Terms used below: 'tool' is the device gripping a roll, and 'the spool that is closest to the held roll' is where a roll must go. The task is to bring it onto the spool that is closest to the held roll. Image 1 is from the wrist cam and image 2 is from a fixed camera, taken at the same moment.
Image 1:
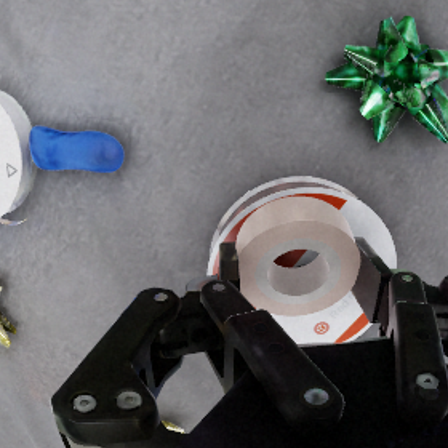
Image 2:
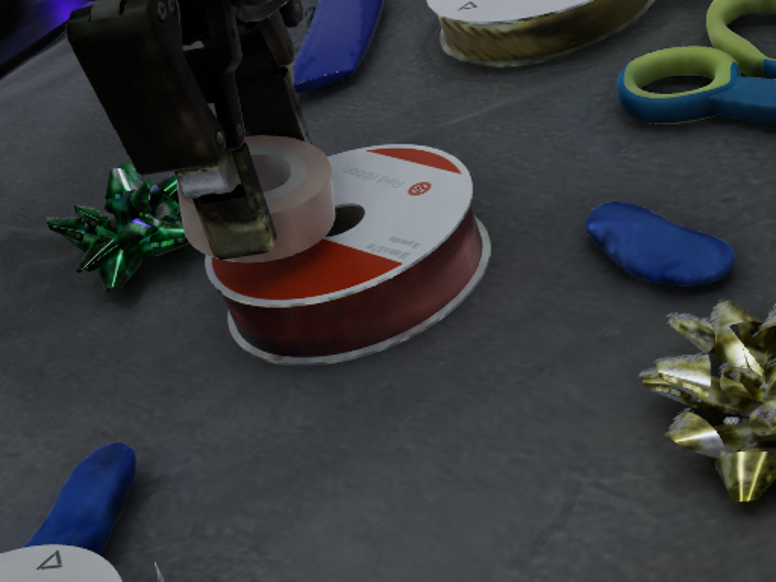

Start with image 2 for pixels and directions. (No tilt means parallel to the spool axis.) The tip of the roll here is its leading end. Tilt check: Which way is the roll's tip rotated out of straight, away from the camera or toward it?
The tip is rotated 6° away from the camera.
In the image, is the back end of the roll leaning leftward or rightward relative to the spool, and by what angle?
Rightward, 13°
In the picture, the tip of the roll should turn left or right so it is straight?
right
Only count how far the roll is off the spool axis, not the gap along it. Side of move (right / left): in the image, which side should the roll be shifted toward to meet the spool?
Right
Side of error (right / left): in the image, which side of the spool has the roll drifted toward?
Left
